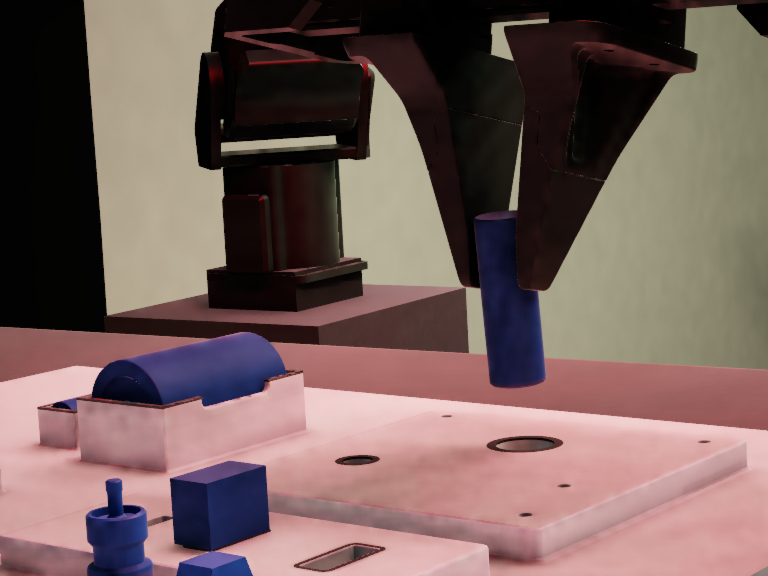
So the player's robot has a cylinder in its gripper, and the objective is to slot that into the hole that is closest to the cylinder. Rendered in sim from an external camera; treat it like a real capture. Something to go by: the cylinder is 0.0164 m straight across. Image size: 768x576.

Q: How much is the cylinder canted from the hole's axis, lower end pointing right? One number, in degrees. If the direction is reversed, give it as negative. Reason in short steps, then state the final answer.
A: Lower end at (518, 381)
30 mm back along its center line: (508, 280)
If it were straight, that would be at (513, 278)
The difference has a component of 5.4 px left
At about 3.5 px/mm, that's 5.4 / 3.5 = 1.5 mm
Its tail end leans asin(1.5 / 30) = 3° that way, so its lower end points right
Answer: +3
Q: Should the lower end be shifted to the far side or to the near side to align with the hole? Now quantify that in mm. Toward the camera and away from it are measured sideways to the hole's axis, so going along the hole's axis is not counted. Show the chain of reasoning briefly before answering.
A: Lower end at (518, 381), hole at (524, 443)
Gap along the axis ≈ 17.8 mm
Pushed straight in, it lands at (520, 442)
Its miss has a component of 2.0 px to the far side
Scale that way ≈ 0.74 px/mm
Offset = 2.0 / 0.74 = 2.7 mm
Answer: 2.7 mm to the near side
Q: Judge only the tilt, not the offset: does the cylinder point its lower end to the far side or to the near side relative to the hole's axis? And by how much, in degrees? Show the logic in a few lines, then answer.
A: If it were straight, the cylinder would be seen about 80° from end-on
It's seen about 76° from end-on
Its tail end leans 80 - 76 = 4° to the near side, so its lower end points to the far side
Answer: 4° to the far side
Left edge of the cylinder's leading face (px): (489, 384)
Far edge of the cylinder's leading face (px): (517, 374)
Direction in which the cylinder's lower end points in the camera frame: [0.11, 0.98, 0.18]
